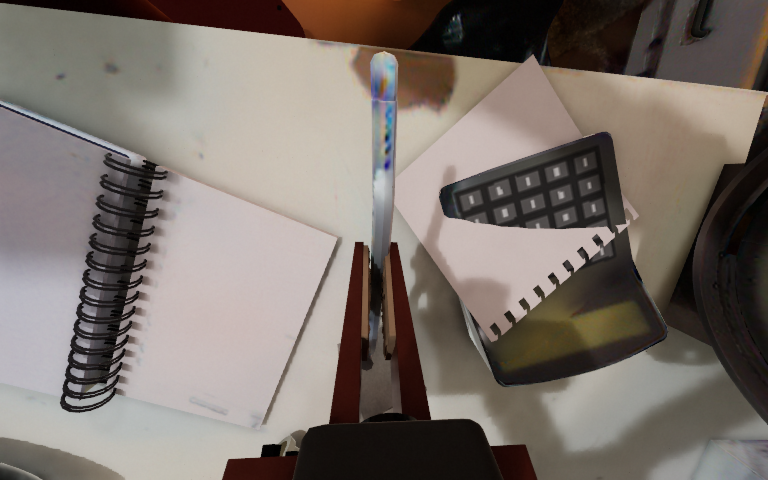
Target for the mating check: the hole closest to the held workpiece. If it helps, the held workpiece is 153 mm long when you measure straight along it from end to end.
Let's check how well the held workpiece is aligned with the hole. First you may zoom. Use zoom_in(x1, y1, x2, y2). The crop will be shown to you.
zoom_in(310, 320, 410, 420)
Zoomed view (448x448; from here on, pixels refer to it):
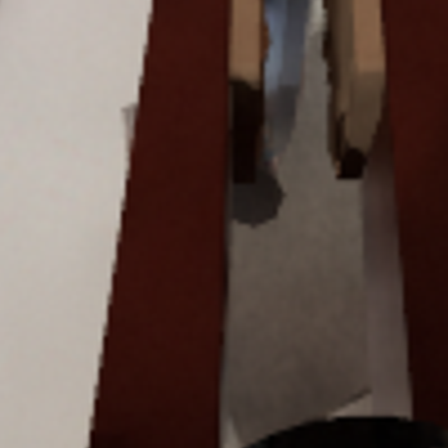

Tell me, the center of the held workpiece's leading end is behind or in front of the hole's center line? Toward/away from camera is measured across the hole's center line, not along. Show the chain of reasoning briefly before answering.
Leading end at x=270, y=171, hole at x=253, y=195
Gap along the axis ≈ 14.2 mm
Pushed straight in, it lands at x=267, y=220
Its miss has a component of 25.0 px toward the viewer
Scale that way ≈ 6.73 px/mm
Offset = 25.0 / 6.73 = 3.7 mm
Answer: in front

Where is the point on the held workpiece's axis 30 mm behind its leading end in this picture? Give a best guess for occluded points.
x=276, y=46

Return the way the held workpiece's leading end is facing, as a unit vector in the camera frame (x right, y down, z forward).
[-0.06, 0.81, 0.58]

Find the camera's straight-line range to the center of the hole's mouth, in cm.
18.4 cm
